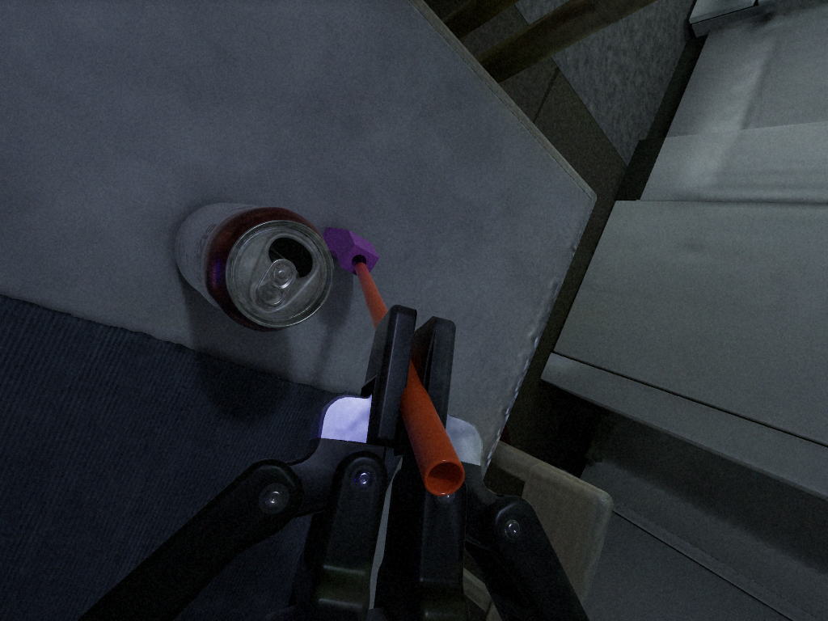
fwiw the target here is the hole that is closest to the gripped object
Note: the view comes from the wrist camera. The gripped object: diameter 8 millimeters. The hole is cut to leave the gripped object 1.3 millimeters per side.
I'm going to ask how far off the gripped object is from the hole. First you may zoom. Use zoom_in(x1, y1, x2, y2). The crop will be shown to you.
zoom_in(310, 210, 410, 310)
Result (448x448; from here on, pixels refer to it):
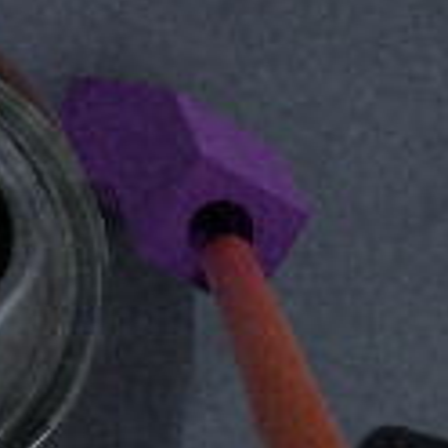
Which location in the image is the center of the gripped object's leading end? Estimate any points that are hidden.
(228, 259)
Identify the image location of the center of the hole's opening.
(220, 232)
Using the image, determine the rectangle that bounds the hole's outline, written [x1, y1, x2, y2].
[186, 200, 254, 264]
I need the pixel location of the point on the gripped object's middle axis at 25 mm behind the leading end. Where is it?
(240, 289)
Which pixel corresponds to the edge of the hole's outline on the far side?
(232, 261)
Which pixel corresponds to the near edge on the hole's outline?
(208, 202)
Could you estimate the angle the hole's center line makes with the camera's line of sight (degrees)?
23
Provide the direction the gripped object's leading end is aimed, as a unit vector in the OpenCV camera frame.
[-0.19, -0.27, 0.95]
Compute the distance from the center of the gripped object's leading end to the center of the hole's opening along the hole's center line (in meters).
0.004
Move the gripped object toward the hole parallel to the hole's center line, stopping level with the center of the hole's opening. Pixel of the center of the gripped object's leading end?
(224, 250)
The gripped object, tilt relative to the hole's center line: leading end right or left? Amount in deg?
0°
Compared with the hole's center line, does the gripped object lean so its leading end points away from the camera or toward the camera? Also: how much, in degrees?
13° away
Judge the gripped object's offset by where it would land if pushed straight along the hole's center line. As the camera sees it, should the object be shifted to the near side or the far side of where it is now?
the near side
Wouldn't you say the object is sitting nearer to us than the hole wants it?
No
